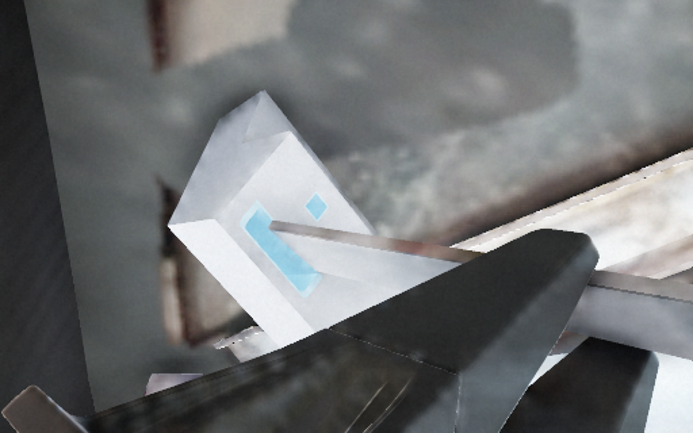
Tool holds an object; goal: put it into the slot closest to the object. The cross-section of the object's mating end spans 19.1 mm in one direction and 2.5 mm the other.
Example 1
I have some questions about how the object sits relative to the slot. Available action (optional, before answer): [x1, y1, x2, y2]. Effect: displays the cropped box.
[180, 100, 470, 390]
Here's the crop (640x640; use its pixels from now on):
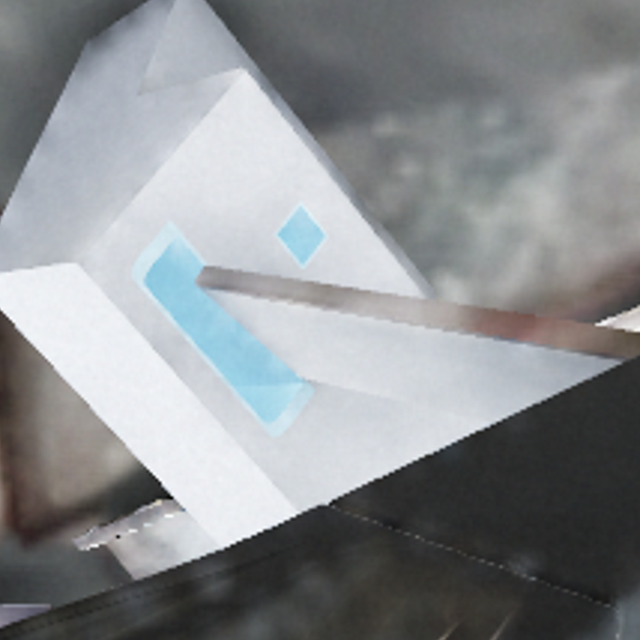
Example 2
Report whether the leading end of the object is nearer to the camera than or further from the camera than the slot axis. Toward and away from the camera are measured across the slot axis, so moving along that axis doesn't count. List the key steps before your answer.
Leading end at (249, 322), slot at (224, 333)
Gap along the axis ≈ 7.1 mm
Pushed straight in, it lands at (212, 326)
Its miss has a component of 11.2 px nearer to the camera
Scale that way ≈ 7.46 px/mm
Offset = 11.2 / 7.46 = 1.5 mm
Answer: nearer
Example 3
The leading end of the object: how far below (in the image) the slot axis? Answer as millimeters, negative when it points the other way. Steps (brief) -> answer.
Leading end at (249, 322), slot at (224, 333)
Gap along the axis ≈ 7.1 mm
Pushed straight in, it lands at (212, 326)
Its miss has a component of 8.2 px toward the top of the picture
Scale that way ≈ 9.02 px/mm
Offset = 8.2 / 9.02 = 0.9 mm
Answer: -0.9
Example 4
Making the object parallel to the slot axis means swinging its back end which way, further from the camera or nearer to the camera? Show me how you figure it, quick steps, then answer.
Leading end at (249, 322)
30 mm back along its center line: (420, 358)
If it were straight, that would be at (432, 306)
The difference has a component of 13.2 px nearer to the camera
At about 7.98 px/mm, that's 13.2 / 7.98 = 1.7 mm
Its back end leans asin(1.7 / 30) = 3° that way, so its leading end points further from the camera
Answer: further
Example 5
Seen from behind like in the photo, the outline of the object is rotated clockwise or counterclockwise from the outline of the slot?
counterclockwise
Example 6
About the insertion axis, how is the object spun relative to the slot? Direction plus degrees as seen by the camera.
CCW 11°
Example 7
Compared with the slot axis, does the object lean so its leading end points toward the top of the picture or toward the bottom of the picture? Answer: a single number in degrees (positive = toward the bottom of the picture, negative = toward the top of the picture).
-9
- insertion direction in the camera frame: [-0.63, 0.08, 0.77]
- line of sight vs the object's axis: 33 degrees
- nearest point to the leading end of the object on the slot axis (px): (261, 330)
